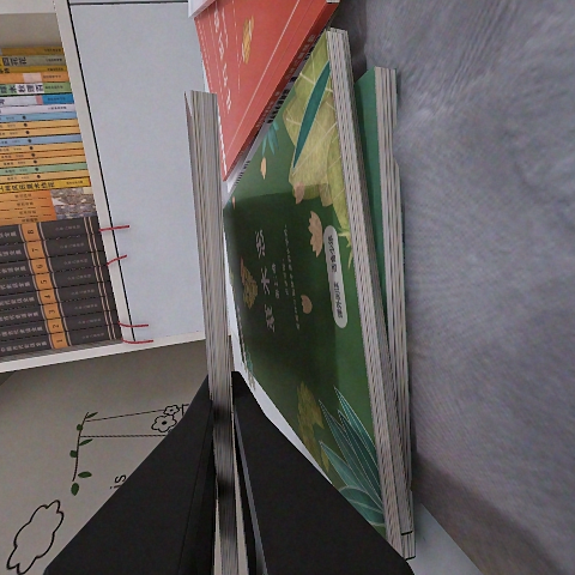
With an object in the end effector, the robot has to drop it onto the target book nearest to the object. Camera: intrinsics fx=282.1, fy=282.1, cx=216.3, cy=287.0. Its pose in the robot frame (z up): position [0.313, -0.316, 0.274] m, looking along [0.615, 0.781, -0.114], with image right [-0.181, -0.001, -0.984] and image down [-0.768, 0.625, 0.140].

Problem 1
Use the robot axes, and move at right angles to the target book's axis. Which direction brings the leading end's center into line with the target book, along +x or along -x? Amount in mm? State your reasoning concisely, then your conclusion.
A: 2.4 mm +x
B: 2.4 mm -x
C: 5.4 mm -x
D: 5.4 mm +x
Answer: Move down in the image ≈ -6.4 mm, along [-0.82, 0.58, 0.00]
Move farther from the camera ≈ 0.2 mm, along [0.58, 0.82, 0.00]
x: -6.4 × -0.82 + 0.2 × 0.58 = 5.4 mm
Answer: D
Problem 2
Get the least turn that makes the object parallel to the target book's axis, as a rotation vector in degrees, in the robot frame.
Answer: [3, -9, 0]
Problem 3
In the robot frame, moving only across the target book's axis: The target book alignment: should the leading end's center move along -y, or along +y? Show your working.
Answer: Move down in the image ≈ -6.4 mm, along [-0.82, 0.58, 0.00]
Move farther from the camera ≈ 0.2 mm, along [0.58, 0.82, 0.00]
y: -6.4 × 0.58 + 0.2 × 0.82 = -3.5 mm
Answer: -y
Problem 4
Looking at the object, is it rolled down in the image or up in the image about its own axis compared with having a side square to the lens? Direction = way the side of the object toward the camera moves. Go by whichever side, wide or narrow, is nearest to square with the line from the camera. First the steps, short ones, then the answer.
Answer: Across its leading end, its midline runs from (220, 180) to (231, 413)
Square to the camera, that would run from (221, 189) to (232, 428)
So it's rolled about 14° down in the image
Answer: Down
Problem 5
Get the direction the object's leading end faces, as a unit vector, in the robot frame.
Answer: [-0.16, -0.05, -0.99]
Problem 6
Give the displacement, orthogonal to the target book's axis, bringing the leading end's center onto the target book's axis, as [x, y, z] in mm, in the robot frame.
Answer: [5.4, -3.5, 0.0]
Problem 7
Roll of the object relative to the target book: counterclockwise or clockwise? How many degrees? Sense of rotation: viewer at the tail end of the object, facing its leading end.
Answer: Clockwise, 8 degrees
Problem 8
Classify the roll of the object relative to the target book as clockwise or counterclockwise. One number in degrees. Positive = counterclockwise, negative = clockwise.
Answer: -8
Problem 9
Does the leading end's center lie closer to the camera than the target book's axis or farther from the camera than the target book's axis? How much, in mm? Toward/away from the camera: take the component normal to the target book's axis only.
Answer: Can't tell exactly from this view: probably between 8.0 mm closer and 6.0 mm farther. A closer look or another angle would help.
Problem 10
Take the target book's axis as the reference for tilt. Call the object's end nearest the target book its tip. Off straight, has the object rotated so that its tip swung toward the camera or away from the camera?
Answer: Toward the camera
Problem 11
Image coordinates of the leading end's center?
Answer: (226, 305)
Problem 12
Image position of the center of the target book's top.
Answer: (259, 291)
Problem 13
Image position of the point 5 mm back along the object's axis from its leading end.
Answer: (219, 306)
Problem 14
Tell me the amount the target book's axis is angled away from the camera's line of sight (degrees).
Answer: 75 degrees
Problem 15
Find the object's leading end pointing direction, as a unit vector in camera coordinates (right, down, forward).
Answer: [1.00, -0.05, -0.03]
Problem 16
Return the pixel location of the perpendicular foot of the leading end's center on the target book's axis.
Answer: (225, 296)
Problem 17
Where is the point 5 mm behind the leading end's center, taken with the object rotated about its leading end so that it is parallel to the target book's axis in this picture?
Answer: (219, 306)
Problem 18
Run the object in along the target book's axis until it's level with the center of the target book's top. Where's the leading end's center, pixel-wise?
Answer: (260, 300)
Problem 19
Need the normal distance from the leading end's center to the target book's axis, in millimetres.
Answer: 6.4 mm
